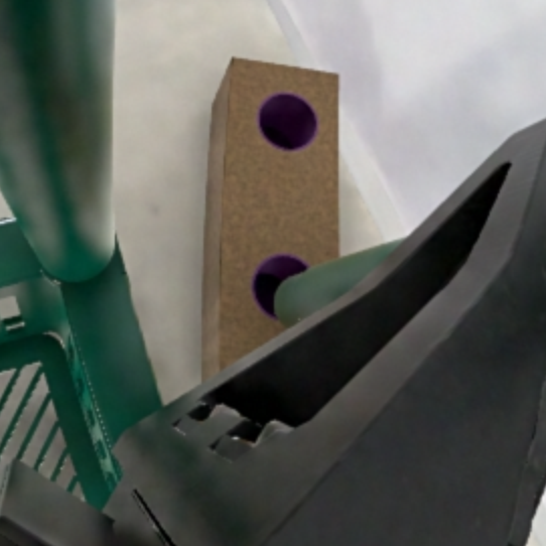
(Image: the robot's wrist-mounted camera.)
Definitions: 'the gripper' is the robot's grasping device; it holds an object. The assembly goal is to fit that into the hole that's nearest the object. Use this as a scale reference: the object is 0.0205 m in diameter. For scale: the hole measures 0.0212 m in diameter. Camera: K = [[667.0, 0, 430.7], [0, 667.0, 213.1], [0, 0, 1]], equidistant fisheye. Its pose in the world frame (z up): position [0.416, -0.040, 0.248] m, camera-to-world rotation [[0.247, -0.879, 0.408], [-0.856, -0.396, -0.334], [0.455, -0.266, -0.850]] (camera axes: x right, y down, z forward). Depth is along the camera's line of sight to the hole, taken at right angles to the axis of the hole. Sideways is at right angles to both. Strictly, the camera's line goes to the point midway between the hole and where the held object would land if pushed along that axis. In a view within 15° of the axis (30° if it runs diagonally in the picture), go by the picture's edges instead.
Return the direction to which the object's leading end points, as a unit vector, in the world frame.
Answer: [0.04, 0.10, -0.99]

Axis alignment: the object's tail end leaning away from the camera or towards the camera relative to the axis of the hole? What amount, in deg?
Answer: 2° away

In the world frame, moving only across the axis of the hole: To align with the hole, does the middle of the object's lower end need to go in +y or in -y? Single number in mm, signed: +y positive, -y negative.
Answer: 4

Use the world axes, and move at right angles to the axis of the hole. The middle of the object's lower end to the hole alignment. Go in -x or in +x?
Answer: +x

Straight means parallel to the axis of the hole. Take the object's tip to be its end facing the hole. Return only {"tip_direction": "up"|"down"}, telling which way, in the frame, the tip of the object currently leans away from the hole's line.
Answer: {"tip_direction": "up"}

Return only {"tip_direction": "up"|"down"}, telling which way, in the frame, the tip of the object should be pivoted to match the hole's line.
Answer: {"tip_direction": "down"}

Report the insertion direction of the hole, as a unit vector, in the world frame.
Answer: [0.00, 0.00, -1.00]

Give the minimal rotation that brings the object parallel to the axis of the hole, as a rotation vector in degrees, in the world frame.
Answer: [-6, 3, 0]

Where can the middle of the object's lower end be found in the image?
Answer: [301, 304]

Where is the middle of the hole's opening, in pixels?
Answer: [285, 287]

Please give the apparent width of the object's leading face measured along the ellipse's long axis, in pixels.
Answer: 60

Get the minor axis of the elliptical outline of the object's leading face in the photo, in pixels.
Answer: 55

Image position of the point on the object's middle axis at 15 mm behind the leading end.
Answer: [320, 301]

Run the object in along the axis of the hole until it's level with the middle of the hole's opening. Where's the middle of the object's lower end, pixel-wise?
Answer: [288, 311]
